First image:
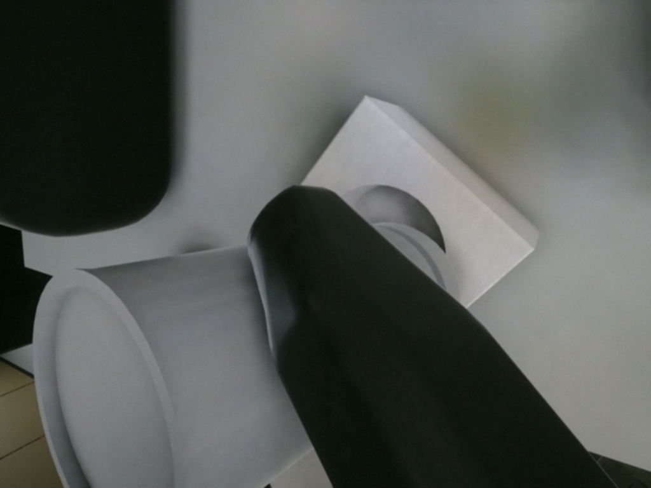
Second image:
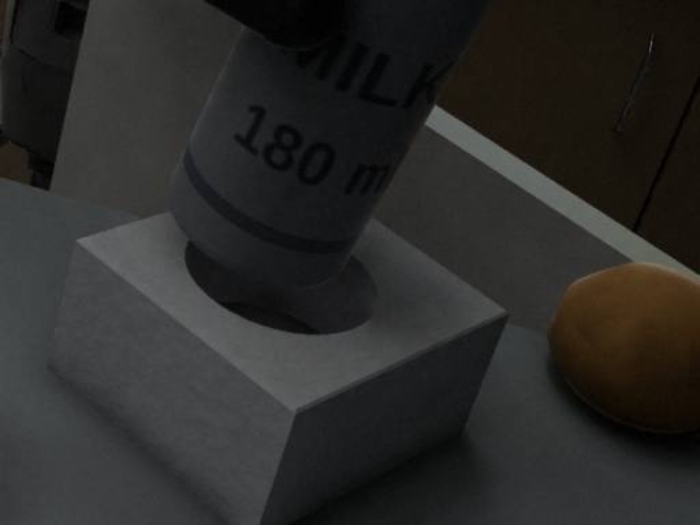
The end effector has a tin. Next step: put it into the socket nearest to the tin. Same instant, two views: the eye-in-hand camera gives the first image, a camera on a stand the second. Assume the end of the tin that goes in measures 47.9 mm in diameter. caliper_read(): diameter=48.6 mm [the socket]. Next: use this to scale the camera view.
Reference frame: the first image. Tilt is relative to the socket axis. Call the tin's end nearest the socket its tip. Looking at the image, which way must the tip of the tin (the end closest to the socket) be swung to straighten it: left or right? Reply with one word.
left
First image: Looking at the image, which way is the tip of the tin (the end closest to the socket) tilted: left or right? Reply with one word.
right
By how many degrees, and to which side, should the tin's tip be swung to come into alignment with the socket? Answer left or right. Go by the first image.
9 degrees, left
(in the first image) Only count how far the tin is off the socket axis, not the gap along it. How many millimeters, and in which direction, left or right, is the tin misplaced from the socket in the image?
8.6 mm, right
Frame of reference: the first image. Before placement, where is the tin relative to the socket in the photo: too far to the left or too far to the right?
It's too far to the right.
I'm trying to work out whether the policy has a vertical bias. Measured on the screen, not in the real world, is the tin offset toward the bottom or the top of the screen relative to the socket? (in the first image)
Bottom
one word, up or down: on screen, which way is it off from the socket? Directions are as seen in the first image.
down
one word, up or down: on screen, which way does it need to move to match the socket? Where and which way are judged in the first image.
up
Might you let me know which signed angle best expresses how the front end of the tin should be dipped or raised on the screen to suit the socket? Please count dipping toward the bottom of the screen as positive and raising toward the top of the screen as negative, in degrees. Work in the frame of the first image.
-2°
